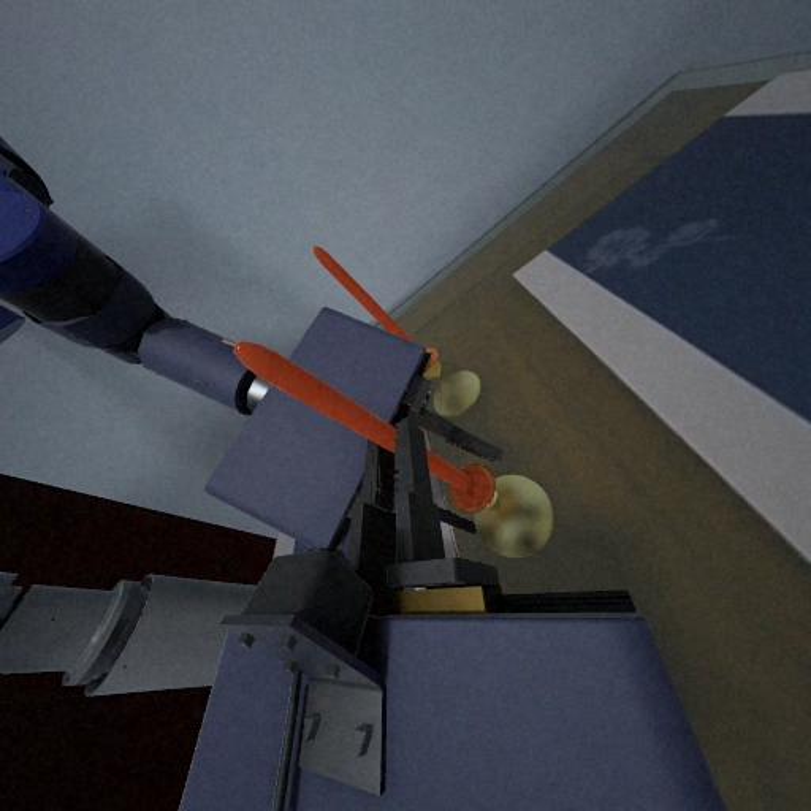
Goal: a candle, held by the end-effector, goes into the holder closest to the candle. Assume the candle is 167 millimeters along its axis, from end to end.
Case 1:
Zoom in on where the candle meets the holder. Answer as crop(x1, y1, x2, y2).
crop(380, 410, 540, 570)
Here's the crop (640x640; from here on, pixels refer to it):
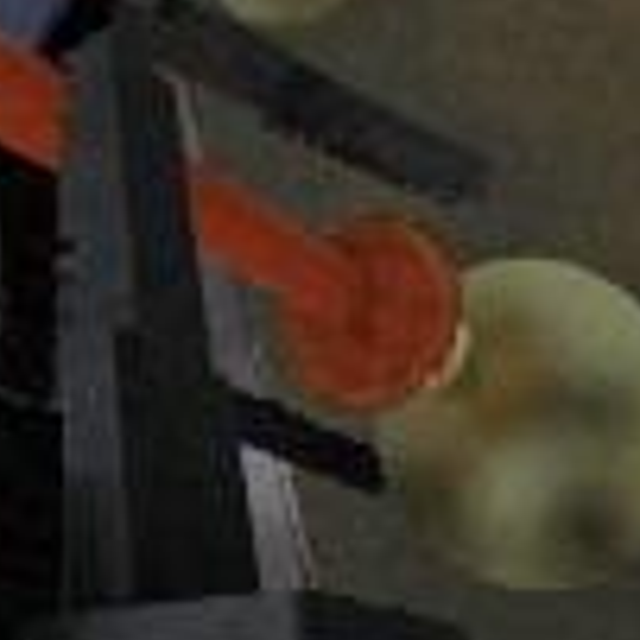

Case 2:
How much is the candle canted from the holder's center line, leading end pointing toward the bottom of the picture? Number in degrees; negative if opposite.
-1

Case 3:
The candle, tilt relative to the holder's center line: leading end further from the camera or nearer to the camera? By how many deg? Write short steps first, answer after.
If it were straight, the candle would be seen about 35° from end-on
It's seen about 28° from end-on
Its tail end leans 35 - 28 = 7° nearer to the camera, so its leading end points further from the camera
So: 7° further

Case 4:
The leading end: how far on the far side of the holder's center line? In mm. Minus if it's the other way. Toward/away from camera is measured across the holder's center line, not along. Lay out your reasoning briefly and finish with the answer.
Leading end at (324, 282), holder at (364, 306)
Gap along the axis ≈ 2.1 mm
Pushed straight in, it lands at (330, 286)
Its miss has a component of 40.0 px further from the camera
Scale that way ≈ 4.93 px/mm
Offset = 40.0 / 4.93 = 8.1 mm
So: +8.1

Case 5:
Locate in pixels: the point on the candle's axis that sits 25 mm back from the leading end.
(260, 243)

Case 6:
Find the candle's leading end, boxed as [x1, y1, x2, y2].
[294, 250, 354, 315]

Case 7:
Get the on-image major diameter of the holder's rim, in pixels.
178

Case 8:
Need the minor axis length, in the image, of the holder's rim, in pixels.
156

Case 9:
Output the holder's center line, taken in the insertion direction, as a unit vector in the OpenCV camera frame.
[0.63, 0.50, 0.60]

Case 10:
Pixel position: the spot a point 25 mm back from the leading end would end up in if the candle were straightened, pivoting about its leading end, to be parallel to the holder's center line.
(247, 231)
